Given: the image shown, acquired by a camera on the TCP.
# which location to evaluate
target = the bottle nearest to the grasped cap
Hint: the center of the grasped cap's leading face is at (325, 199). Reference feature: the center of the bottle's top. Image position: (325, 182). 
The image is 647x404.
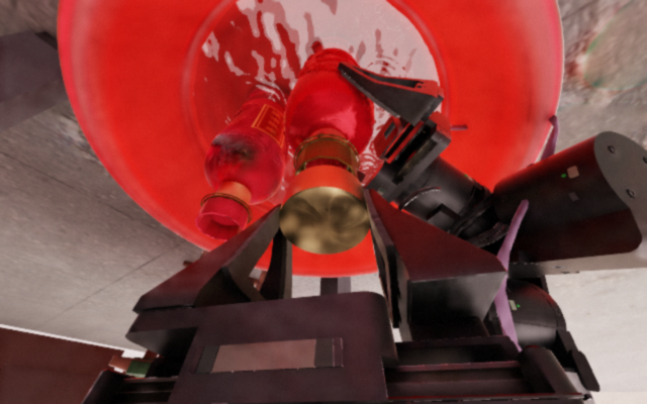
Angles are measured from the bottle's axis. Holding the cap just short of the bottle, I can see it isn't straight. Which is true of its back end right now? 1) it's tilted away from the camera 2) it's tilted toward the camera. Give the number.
2
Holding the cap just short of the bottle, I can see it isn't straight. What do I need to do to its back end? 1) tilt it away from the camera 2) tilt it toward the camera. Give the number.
1
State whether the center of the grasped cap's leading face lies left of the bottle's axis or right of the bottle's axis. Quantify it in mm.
right, 0.6 mm
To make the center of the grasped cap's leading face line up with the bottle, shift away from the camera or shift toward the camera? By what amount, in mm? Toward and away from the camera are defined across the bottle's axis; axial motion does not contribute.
away, 2.0 mm
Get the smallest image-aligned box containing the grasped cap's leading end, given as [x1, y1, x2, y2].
[286, 164, 365, 228]
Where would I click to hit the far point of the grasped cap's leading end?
(324, 228)
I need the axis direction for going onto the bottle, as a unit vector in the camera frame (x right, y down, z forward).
[0.04, -0.72, 0.69]
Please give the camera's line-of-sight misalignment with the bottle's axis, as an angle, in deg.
41°
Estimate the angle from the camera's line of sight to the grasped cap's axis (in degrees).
37°
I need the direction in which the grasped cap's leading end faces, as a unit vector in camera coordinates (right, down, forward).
[0.03, -0.61, 0.79]
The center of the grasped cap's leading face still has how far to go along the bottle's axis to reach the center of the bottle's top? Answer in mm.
18.4 mm
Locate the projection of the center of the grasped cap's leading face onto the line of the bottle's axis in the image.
(324, 202)
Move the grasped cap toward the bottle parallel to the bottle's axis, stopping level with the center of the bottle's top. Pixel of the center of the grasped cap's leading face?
(326, 179)
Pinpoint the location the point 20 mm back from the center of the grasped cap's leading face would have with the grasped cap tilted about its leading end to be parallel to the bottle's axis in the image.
(324, 226)
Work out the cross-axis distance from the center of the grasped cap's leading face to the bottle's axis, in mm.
2.1 mm
